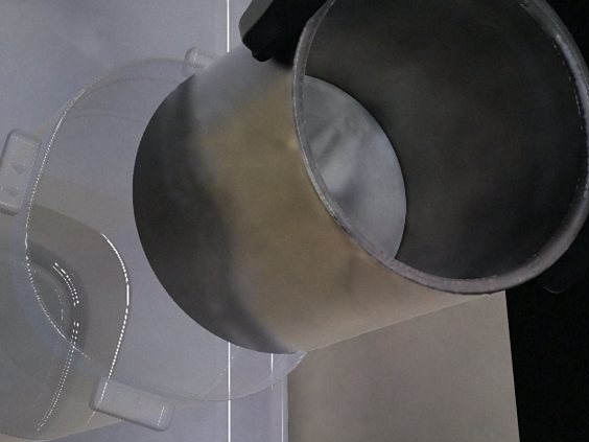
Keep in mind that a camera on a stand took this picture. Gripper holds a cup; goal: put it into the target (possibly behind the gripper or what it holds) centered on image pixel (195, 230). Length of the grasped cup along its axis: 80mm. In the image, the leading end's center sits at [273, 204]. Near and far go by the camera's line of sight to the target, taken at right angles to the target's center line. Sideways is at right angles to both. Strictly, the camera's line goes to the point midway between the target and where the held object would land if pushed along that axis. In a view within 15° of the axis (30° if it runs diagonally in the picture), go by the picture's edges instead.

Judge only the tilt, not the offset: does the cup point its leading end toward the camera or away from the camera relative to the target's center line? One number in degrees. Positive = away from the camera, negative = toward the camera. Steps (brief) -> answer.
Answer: If it were straight, the cup would be seen about 29° from end-on
It's seen about 29° from end-on
Its tail end leans 29 - 29 = 0°
Answer: 0
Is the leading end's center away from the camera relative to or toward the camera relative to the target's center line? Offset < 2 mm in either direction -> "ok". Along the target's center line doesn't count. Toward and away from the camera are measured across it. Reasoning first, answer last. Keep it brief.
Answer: Leading end at [273, 204], target at [195, 230]
Gap along the axis ≈ 3.9 mm
Pushed straight in, it lands at [266, 207]
Its miss has a component of 73.8 px away from the camera
Scale that way ≈ 3.89 px/mm
Offset = 73.8 / 3.89 = 19.0 mm
Answer: away
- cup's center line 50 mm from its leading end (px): [379, 152]
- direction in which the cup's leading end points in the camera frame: [-0.47, 0.19, 0.86]
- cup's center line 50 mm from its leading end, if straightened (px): [379, 154]
